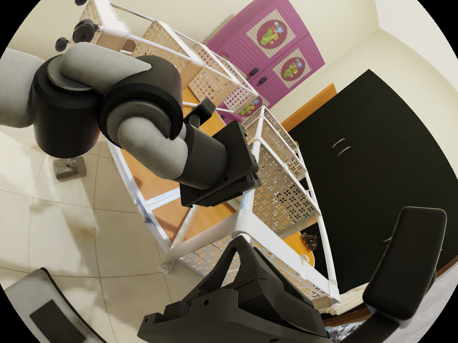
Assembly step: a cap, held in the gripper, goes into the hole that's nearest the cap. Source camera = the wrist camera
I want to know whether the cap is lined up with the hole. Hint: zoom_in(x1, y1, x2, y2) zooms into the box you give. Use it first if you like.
zoom_in(190, 180, 290, 280)
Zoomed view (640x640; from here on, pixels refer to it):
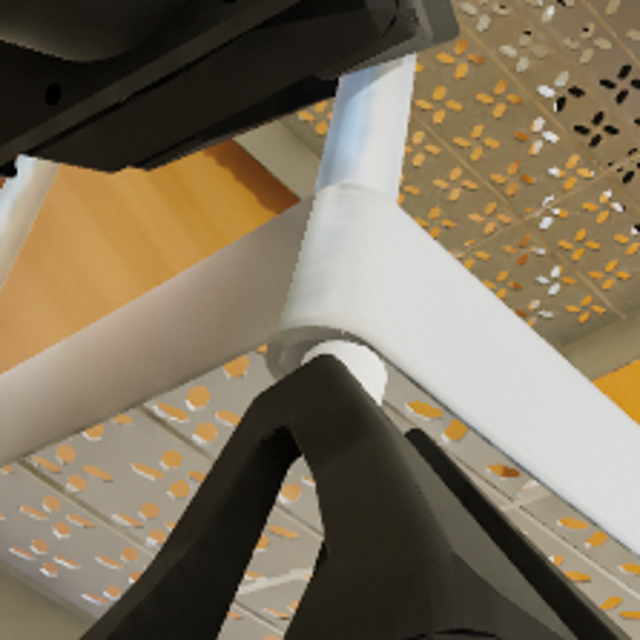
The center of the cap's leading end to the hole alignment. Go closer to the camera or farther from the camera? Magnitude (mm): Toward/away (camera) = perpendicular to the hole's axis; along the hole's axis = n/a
farther, 4 mm
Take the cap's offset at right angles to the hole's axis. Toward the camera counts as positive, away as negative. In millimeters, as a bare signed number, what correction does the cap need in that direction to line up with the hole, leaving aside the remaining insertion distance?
-4
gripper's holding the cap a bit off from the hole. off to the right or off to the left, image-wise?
to the right
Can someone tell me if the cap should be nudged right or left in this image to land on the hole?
It should be nudged left.
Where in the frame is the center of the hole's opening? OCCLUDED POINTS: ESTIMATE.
(323, 367)
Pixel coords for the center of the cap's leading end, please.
(345, 366)
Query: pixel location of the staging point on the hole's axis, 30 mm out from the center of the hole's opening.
(287, 528)
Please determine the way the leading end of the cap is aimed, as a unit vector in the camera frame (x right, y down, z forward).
[0.26, -0.48, 0.84]
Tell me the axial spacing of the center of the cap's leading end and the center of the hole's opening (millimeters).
2 mm
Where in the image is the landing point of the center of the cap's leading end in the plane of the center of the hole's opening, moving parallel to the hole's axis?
(347, 355)
